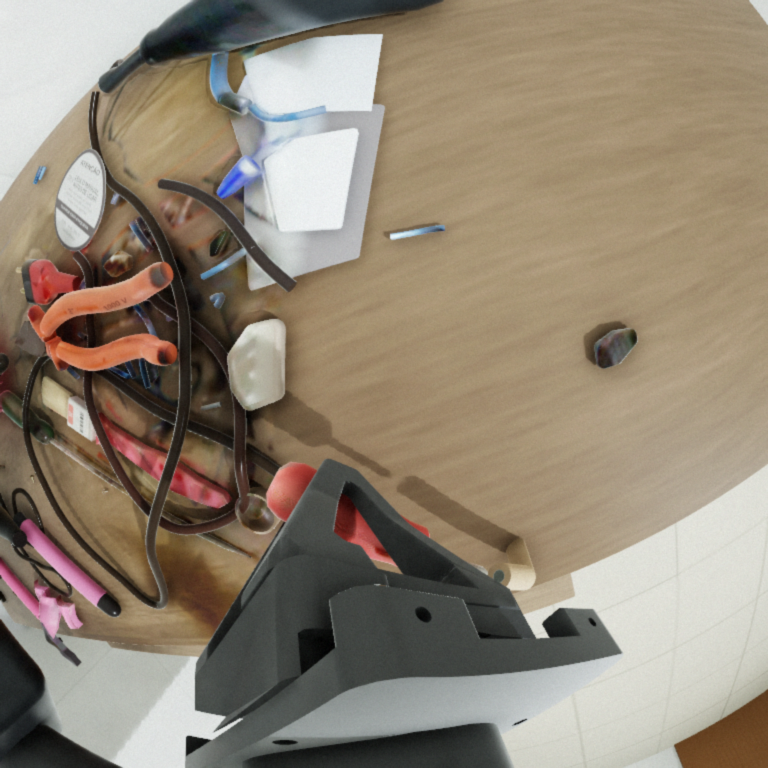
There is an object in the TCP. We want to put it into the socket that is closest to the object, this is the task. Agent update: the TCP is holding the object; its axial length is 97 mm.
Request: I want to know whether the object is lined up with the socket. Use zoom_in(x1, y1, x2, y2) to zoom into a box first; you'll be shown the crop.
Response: zoom_in(440, 540, 540, 640)
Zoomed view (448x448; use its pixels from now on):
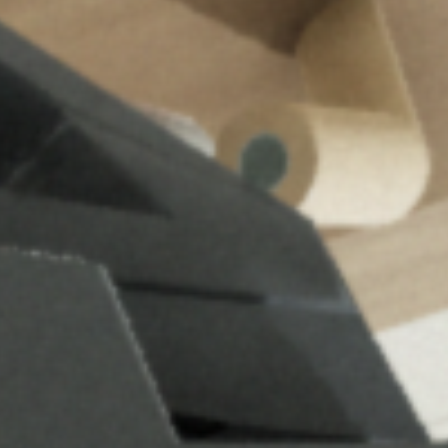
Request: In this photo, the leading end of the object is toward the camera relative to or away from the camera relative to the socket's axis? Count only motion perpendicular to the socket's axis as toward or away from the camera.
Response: away
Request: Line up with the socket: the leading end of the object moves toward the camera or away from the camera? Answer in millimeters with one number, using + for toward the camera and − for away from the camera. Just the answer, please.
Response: 2.7
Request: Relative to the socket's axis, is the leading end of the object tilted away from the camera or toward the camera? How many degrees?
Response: Unclear from this view: somewhere between 51.0° toward and 11.0° toward. I'd look again from closer, or from another side.
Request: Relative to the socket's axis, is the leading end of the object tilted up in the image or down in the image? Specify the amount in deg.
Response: Unclear from this view: somewhere between 12.0° up and 28.0° down. A closer look or another angle would help.
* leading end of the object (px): (210, 151)
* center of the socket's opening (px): (263, 163)
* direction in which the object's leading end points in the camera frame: [0.86, 0.48, 0.16]
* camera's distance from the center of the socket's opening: 17.5 cm
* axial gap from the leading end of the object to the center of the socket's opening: 5.6 mm
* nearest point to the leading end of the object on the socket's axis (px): (233, 161)
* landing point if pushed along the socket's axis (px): (240, 154)
